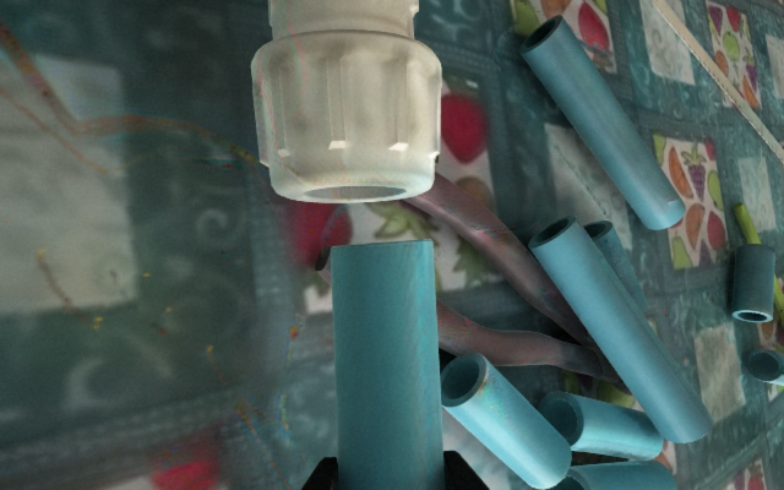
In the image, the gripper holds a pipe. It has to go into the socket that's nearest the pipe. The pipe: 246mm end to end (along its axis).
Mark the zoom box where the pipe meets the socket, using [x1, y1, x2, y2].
[230, 110, 600, 480]
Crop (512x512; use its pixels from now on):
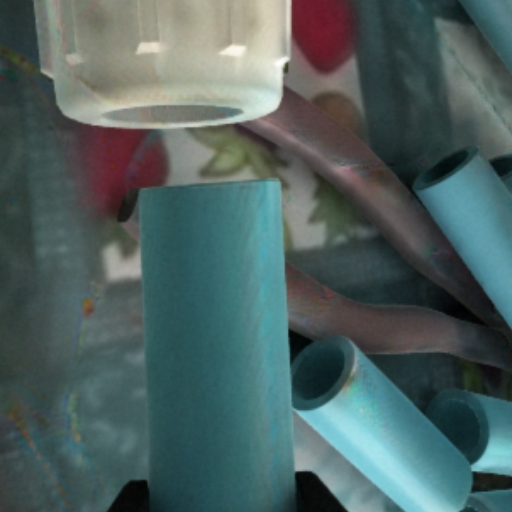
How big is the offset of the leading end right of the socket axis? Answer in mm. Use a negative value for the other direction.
5.3
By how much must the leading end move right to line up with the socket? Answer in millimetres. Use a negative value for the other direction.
-5.3
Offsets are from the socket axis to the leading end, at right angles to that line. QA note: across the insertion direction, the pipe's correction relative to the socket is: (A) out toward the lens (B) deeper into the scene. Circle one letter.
B
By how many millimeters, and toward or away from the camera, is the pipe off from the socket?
7.3 mm toward the camera.
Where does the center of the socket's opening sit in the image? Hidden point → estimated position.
[172, 115]
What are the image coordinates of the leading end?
[209, 180]
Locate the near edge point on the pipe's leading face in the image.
[211, 175]
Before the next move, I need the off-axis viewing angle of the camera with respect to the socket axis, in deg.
82
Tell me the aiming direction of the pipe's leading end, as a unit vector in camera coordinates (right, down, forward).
[-0.04, -1.00, 0.05]
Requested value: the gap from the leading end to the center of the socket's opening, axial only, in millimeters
10.9
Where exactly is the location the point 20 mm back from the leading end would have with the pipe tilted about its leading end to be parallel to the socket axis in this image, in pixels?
[215, 316]
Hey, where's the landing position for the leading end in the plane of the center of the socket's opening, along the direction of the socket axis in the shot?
[206, 107]
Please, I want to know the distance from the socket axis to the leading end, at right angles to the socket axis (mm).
9.0
